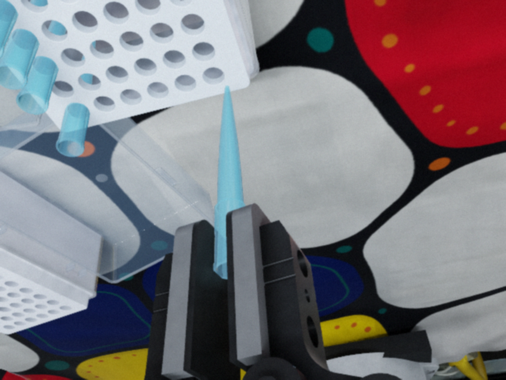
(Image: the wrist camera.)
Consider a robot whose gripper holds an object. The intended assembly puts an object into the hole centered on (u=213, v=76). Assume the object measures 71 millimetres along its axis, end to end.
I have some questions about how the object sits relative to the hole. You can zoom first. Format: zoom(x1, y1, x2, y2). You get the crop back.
zoom(170, 40, 290, 160)
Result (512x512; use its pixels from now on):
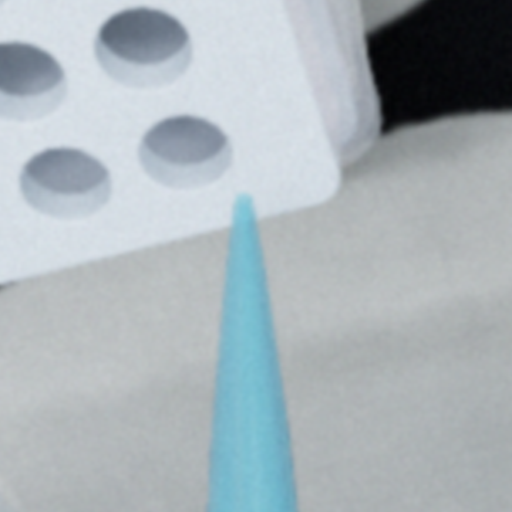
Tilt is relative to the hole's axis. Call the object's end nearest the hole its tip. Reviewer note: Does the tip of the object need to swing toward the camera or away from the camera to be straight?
The tip needs to swing 2° toward the camera.
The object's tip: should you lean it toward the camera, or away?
toward
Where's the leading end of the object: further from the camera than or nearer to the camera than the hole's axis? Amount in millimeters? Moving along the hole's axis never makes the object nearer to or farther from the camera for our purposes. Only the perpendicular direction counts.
nearer, 2.1 mm
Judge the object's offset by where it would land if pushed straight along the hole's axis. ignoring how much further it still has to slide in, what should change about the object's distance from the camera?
make it farther
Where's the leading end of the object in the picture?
(243, 201)
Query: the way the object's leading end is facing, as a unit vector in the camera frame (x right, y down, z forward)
[-0.05, -0.77, 0.64]
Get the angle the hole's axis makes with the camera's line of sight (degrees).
38 degrees
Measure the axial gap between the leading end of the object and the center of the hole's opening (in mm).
8.6 mm
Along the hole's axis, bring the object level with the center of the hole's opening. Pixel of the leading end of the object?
(240, 133)
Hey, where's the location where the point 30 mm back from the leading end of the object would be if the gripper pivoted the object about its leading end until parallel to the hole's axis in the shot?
(257, 476)
